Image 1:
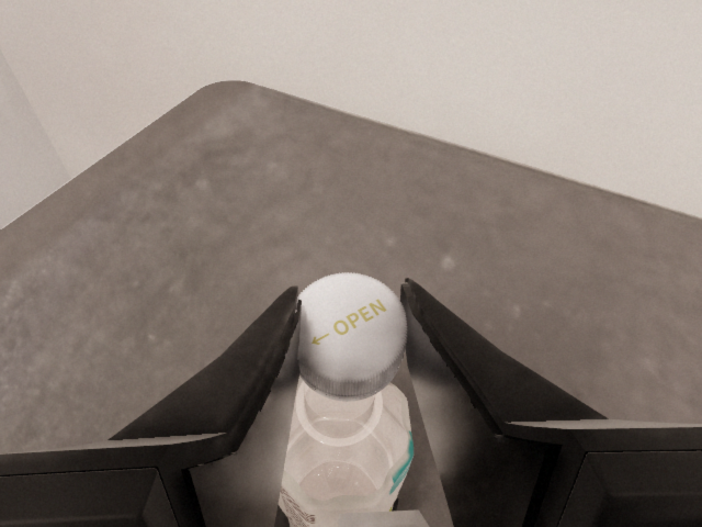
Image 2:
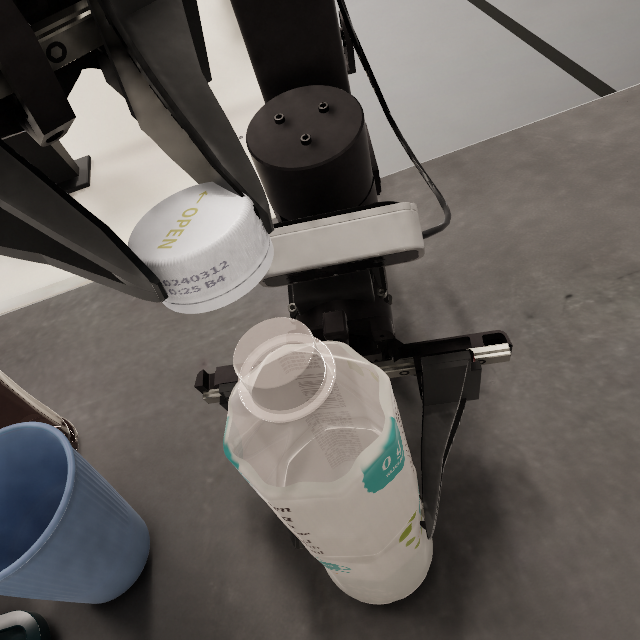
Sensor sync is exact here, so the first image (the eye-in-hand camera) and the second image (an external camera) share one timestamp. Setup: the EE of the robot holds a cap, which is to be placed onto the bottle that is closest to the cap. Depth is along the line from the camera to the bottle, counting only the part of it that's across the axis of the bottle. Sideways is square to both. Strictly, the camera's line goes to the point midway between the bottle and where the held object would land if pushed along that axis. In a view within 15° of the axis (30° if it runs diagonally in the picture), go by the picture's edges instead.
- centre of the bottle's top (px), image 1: [339, 385]
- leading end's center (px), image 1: [347, 346]
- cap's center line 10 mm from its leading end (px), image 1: [347, 331]
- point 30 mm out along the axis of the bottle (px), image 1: [340, 339]
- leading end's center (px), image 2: [215, 268]
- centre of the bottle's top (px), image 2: [273, 350]
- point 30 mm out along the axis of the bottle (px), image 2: [236, 282]
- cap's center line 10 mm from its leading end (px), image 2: [197, 236]
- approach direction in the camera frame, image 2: [0.22, 0.60, 0.77]
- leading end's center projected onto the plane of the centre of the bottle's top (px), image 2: [259, 347]
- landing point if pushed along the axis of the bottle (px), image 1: [345, 397]

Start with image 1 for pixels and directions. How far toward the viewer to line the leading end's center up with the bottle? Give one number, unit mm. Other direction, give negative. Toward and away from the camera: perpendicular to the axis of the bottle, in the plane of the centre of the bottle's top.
-4.2

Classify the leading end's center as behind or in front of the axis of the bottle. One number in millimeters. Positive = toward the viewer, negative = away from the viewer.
4.2

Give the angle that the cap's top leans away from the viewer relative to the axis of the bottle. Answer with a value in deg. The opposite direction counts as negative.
-6

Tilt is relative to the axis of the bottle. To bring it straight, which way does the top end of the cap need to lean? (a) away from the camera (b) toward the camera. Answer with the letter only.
a

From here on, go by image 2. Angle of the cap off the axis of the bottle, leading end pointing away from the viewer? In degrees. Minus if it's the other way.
-6

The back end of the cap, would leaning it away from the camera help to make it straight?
No
